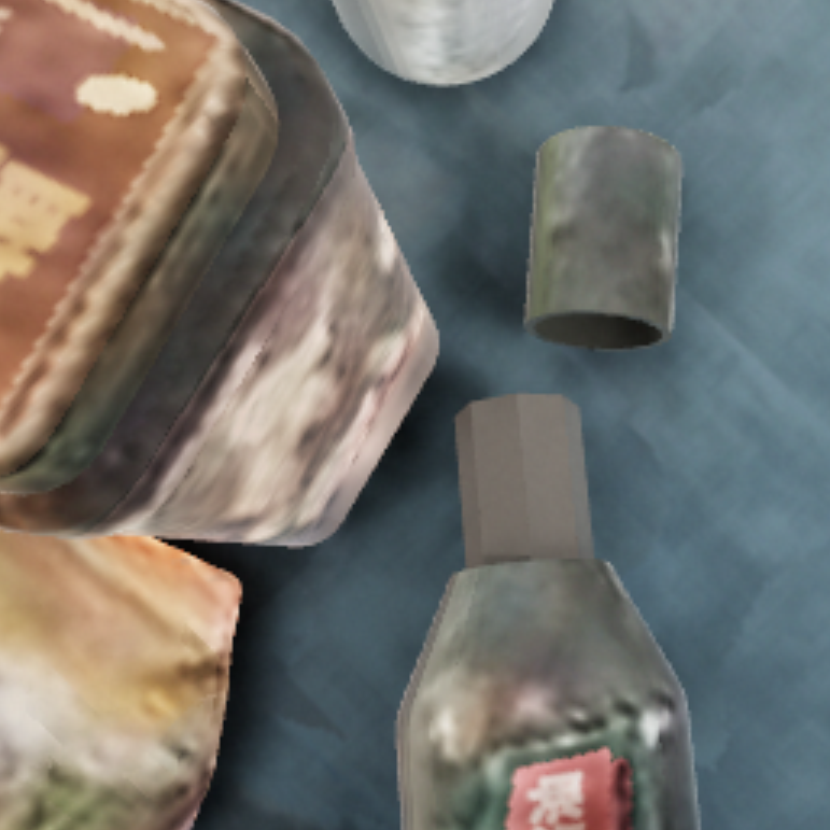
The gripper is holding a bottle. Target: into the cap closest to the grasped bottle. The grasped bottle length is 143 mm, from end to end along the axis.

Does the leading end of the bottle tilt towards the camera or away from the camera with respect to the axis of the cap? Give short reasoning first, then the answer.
If it were straight, the bottle would be seen about 80° from end-on
It's seen about 74° from end-on
Its rear end leans 80 - 74 = 6° towards the camera, so its leading end points away from the camera
Final answer: away
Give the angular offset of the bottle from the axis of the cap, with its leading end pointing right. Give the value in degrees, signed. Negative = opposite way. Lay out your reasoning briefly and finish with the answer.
Leading end at (517, 411)
50 mm back along its center line: (539, 691)
If it were straight, that would be at (496, 690)
The difference has a component of 43.2 px right
At about 5.74 px/mm, that's 43.2 / 5.74 = 7.5 mm
Its rear end leans asin(7.5 / 50) = 9° that way, so its leading end points left
Final answer: -9
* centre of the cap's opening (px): (598, 332)
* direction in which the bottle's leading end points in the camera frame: [-0.09, -0.98, 0.16]
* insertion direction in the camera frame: [0.07, -0.99, 0.08]
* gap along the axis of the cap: 16.4 mm
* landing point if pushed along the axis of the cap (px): (523, 322)
